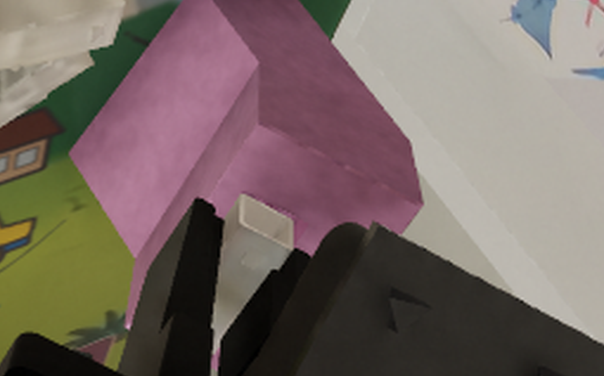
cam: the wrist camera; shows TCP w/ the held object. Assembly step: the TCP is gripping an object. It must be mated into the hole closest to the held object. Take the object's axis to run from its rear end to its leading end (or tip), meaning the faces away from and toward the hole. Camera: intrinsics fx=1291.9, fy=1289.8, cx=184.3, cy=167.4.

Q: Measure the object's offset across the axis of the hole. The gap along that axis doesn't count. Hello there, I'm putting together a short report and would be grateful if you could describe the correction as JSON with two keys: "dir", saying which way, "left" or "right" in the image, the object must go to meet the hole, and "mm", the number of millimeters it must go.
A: {"dir": "right", "mm": 1.6}

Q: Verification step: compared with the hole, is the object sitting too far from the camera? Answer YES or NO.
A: NO

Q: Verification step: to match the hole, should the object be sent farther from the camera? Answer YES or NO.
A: YES

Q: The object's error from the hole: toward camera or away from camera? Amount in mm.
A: Toward camera, 14.3 mm.
